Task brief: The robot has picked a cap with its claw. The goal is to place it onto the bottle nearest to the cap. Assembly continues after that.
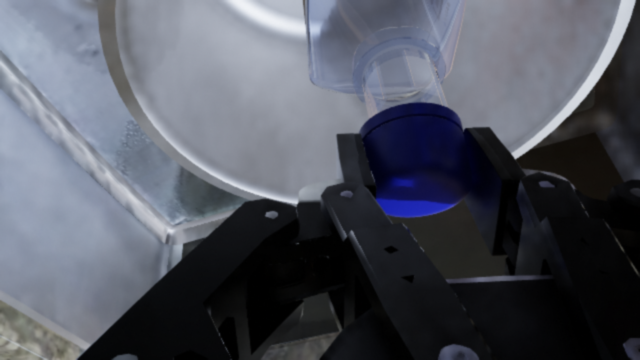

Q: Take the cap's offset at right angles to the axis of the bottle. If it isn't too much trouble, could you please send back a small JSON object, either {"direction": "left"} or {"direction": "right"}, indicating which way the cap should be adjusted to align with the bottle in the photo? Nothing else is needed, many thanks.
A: {"direction": "right"}
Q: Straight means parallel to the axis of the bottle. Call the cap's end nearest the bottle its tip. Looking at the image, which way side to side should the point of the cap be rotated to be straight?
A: Left
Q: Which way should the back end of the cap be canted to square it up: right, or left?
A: It should be canted right.
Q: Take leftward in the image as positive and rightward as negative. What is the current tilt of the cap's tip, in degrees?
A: -4°
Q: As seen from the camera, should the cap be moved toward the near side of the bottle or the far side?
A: far
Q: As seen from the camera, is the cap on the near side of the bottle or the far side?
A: near
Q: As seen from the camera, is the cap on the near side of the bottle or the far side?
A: near
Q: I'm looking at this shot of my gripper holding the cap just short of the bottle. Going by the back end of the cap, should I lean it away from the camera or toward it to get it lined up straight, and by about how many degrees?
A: Toward the camera, 9°
